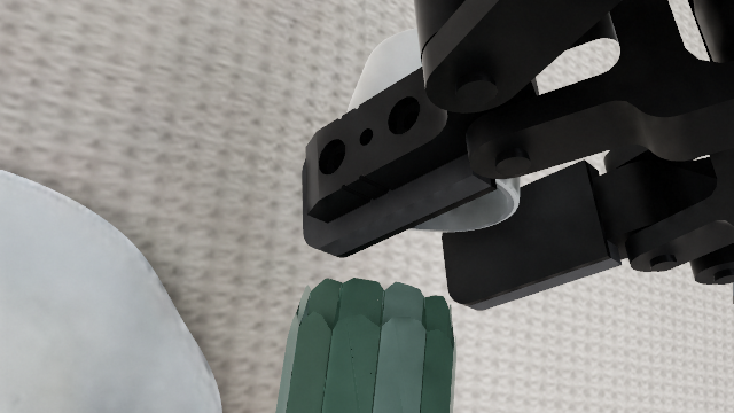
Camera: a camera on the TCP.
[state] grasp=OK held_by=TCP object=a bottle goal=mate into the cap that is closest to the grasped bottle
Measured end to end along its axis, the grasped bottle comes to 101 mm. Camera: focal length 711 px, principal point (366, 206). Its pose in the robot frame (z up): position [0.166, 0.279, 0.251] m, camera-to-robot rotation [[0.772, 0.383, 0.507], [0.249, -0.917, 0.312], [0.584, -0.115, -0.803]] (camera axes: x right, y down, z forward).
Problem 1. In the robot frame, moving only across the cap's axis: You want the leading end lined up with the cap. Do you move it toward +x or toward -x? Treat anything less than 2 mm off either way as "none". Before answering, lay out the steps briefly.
Move to the right ≈ 7.6 mm, along [0.78, 0.14, 0.61]
Move away from the viewer ≈ -1.8 mm, along [0.62, -0.03, -0.78]
x: 7.6 × 0.78 + -1.8 × 0.62 = 4.8 mm
So: +x
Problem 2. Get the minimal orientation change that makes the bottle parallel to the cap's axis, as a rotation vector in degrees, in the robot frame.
[1, 0, 1]
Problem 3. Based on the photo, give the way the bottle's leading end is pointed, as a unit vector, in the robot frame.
[-0.07, 0.99, -0.14]
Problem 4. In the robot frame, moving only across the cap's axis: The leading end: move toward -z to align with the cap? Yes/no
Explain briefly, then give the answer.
Move to the right ≈ 7.6 mm, along [0.78, 0.14, 0.61]
Move away from the viewer ≈ -1.8 mm, along [0.62, -0.03, -0.78]
z: 7.6 × 0.61 + -1.8 × -0.78 = 6.0 mm
So: No
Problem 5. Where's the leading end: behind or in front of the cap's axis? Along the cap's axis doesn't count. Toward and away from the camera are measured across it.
Behind
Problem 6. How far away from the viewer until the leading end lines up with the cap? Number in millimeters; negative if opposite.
-1.8
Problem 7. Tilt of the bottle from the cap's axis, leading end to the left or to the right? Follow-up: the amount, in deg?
0°
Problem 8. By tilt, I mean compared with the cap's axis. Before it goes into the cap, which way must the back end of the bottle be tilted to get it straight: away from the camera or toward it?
The back end must be tilted 2° away from the camera.
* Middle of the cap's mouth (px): (424, 201)
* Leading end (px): (377, 299)
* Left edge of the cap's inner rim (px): (341, 193)
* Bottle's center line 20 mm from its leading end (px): (366, 401)
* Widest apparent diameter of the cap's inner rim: 167 px
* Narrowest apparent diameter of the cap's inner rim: 61 px
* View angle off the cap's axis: 68°
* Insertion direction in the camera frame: [0.11, -0.93, 0.36]
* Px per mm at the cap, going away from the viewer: 1.8
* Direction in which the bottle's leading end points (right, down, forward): [0.11, -0.92, 0.38]
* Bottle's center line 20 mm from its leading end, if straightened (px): (366, 401)
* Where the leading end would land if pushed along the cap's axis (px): (387, 200)
